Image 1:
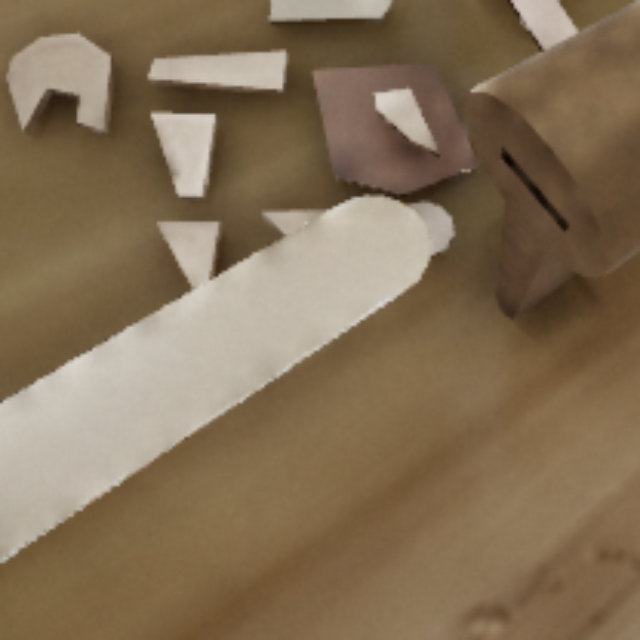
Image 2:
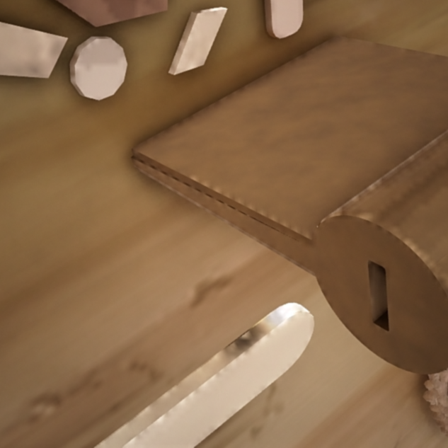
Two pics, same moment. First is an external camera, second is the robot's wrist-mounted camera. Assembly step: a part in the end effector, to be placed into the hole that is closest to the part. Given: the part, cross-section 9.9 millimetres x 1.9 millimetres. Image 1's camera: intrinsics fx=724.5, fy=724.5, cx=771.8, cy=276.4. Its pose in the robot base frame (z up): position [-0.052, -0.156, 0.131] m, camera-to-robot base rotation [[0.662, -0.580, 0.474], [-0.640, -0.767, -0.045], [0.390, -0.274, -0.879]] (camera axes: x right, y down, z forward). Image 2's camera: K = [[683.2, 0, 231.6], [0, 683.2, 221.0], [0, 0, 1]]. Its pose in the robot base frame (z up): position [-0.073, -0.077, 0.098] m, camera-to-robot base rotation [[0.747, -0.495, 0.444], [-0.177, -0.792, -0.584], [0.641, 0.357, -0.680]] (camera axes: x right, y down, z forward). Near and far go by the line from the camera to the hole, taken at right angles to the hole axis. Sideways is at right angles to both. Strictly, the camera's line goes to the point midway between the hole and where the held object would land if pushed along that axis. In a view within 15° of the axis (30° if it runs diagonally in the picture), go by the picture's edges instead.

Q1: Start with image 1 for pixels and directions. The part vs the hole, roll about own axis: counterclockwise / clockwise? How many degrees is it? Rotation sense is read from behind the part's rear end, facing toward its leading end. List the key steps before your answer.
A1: Across its leading end, its midline runs from (396, 189) to (443, 247)
Matched to the hole, that would run from (396, 191) to (443, 246)
So it's rolled about 10° clockwise
Answer: 10° clockwise
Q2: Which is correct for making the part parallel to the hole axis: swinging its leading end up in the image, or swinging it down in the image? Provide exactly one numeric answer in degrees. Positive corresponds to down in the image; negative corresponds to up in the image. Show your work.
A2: Leading end at (420, 219)
30 mm back along its center line: (90, 424)
If it were straight, that would be at (86, 421)
The difference has a component of 4.7 px down in the image
At about 13.47 px/mm, that's 4.7 / 13.47 = 0.3 mm
Its rear end leans asin(0.3 / 30) = 1° that way, so its leading end points up in the image
Answer: 1
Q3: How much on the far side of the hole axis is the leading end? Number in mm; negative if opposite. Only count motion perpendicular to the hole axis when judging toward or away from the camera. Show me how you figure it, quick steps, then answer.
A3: Image 1: leading end at (420, 219), hole at (534, 190)
Image 2: leading end at (309, 318), hole at (378, 296)
Let g be the gap along the axis, d the offset away from image 1's camera, and s the offset downward in image 1
s ≈ -3.6 mm
In image 1 it looks 10.7 mm out along the axis: 0.95 g + 0.31 d + 0.01 s = 10.7
In image 2 it looks -3.0 mm across the axis (down is positive): -0.94 d + 0.33 s = -3.0
Solving: g = 10.7 mm, d = 1.9 mm
Answer: 1.9
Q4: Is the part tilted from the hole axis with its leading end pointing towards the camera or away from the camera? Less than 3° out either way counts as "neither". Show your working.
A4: If it were straight, the part would be seen about 80° from end-on
It's seen about 80° from end-on
Its rear end leans 80 - 80 = 0°
Answer: neither
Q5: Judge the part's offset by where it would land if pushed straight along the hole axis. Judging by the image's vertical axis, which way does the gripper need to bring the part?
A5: Down
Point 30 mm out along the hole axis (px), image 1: (250, 372)
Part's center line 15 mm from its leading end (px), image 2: (206, 399)
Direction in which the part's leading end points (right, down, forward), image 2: [0.75, -0.50, 0.43]
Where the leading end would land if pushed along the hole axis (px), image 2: (371, 269)
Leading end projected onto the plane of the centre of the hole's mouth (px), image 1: (509, 164)
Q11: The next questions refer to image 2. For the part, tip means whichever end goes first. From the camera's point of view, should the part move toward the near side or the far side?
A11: Toward the far side.
